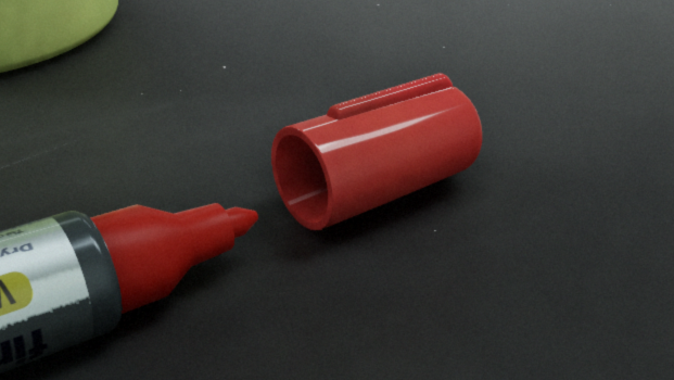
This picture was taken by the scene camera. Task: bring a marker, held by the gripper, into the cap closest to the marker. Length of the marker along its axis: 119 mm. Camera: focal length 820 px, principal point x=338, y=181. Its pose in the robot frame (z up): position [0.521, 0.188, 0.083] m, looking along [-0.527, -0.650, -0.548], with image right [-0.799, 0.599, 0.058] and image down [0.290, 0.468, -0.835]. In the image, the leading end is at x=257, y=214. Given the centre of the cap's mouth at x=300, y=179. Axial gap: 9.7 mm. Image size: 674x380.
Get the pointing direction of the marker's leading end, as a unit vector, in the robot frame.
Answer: [-1.00, 0.01, -0.02]
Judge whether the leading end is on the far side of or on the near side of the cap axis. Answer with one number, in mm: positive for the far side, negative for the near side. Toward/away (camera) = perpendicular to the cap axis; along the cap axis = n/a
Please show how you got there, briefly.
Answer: Leading end at x=257, y=214, cap at x=300, y=179
Gap along the axis ≈ 9.7 mm
Pushed straight in, it lands at x=307, y=196
Its miss has a component of 1.0 px to the near side
Scale that way ≈ 2.98 px/mm
Offset = 1.0 / 2.98 = 0.3 mm
Answer: -0.3
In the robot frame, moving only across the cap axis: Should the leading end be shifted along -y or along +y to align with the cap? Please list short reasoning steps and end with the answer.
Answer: Move toward the bottom of the picture ≈ -3.1 mm, along [0.00, 0.64, -0.77]
Move to the far side ≈ 0.3 mm, along [0.00, -0.77, -0.64]
y: -3.1 × 0.64 + 0.3 × -0.77 = -2.2 mm
Answer: -y
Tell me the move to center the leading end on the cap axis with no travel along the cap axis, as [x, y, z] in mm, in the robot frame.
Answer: [0.0, -2.2, 2.1]
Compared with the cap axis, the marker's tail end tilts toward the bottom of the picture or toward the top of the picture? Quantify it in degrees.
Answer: up, 1°
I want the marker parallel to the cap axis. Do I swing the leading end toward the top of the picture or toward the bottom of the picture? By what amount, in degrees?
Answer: up, 1°
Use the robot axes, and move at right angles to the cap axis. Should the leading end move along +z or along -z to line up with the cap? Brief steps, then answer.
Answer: Move toward the bottom of the picture ≈ -3.1 mm, along [0.00, 0.64, -0.77]
Move to the far side ≈ 0.3 mm, along [0.00, -0.77, -0.64]
z: -3.1 × -0.77 + 0.3 × -0.64 = 2.2 mm
Answer: +z
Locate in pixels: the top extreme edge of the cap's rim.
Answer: x=284, y=135
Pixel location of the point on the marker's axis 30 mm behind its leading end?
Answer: x=71, y=277
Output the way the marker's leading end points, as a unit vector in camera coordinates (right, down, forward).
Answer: [0.80, -0.27, 0.53]
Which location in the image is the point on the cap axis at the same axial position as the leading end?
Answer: x=249, y=197
